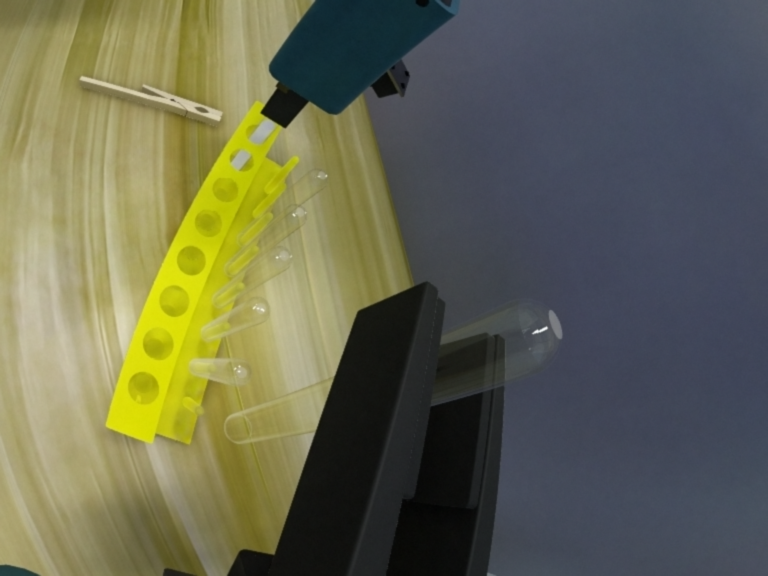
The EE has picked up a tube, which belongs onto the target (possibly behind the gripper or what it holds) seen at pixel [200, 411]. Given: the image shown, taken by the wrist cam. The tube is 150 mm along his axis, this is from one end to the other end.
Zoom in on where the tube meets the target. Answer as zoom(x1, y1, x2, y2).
zoom(180, 360, 280, 460)
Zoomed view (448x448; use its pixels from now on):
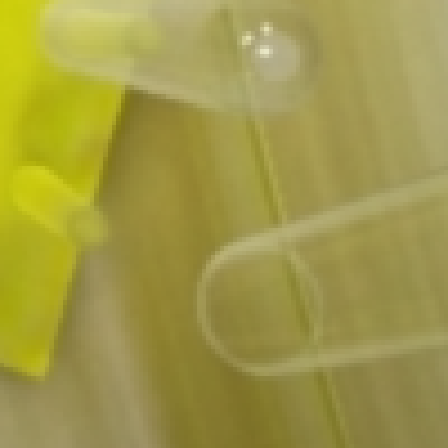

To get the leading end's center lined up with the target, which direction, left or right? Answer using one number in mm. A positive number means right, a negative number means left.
-4

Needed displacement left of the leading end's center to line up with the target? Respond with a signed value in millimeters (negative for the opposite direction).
4

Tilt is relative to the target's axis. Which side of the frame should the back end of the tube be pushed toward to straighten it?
Left

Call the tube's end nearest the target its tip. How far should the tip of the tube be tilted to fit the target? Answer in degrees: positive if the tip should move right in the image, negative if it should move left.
+5°

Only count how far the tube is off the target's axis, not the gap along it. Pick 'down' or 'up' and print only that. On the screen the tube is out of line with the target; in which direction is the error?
up

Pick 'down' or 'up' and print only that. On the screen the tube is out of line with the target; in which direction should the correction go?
down

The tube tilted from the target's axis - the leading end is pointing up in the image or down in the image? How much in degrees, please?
down, 13°

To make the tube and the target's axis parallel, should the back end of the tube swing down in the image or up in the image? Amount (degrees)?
down, 13°

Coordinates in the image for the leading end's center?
(261, 307)

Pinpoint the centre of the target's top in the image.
(90, 231)

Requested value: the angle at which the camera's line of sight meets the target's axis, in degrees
11°

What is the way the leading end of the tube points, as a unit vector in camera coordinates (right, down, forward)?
[-0.67, 0.40, 0.62]

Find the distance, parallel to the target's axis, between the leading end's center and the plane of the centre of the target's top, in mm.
Can't tell exactly from nearly end-on: roughly 83 to 110 mm. A look from the side would settle it.

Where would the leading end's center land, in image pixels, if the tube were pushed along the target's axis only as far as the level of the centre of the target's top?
(117, 222)

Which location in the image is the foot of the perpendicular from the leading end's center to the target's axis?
(222, 322)

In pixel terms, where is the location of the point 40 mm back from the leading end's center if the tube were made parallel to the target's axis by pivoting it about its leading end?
(386, 375)
